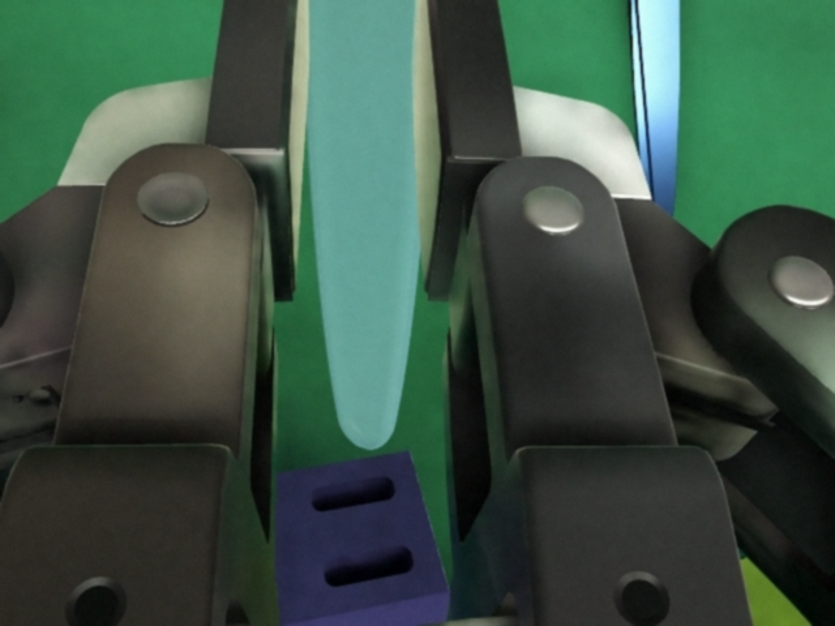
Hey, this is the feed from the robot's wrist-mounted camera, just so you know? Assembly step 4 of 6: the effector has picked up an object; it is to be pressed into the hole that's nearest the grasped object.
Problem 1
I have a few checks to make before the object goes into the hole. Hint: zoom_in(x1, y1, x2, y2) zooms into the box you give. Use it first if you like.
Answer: zoom_in(240, 120, 640, 520)
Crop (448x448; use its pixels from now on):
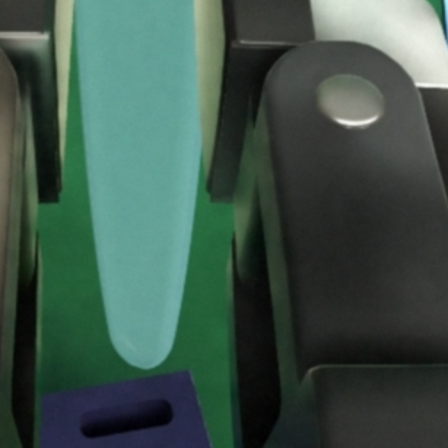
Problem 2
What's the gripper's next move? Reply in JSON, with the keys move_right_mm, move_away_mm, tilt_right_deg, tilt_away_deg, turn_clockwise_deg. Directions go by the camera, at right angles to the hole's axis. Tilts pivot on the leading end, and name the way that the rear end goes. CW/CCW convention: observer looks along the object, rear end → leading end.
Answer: {"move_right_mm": -2.3, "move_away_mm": -0.2, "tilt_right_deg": -1, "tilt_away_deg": -11, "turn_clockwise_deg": -37}
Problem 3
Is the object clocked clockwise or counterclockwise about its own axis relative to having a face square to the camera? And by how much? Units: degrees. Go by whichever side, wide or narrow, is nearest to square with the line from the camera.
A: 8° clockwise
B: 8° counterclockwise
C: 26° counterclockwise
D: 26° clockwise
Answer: D
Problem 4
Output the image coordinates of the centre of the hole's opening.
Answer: [126, 417]
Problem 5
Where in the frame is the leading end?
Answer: [140, 364]
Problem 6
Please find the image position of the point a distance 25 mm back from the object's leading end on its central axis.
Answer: [141, 222]
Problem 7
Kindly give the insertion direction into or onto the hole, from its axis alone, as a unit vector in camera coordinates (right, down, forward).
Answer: [-0.04, 0.72, 0.70]
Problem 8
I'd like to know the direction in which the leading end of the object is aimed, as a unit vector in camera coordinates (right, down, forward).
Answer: [-0.04, 0.84, 0.55]
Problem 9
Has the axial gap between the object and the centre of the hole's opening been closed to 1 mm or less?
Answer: No
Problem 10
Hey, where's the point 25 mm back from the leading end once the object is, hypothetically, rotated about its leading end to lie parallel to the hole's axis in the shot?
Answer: [140, 246]
